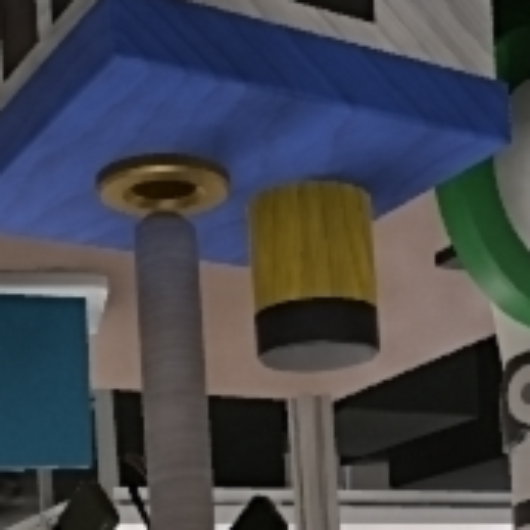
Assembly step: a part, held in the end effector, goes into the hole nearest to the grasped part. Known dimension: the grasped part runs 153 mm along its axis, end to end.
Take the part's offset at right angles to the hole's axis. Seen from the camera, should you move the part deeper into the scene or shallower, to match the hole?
Deeper
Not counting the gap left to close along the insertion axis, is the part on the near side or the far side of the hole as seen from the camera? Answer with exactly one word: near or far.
near
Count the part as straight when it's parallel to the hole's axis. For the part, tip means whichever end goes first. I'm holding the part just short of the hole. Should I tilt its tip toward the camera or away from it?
Toward the camera.
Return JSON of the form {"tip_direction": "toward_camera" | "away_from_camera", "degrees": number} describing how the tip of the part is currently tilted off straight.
{"tip_direction": "away_from_camera", "degrees": 7}
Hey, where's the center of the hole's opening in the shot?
(164, 195)
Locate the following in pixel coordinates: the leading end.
(164, 217)
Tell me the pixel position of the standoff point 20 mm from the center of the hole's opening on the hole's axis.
(175, 353)
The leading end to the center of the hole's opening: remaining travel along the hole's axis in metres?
0.0037 m
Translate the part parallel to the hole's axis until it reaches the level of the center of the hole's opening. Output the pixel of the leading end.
(162, 188)
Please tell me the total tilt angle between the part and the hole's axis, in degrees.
7 deg
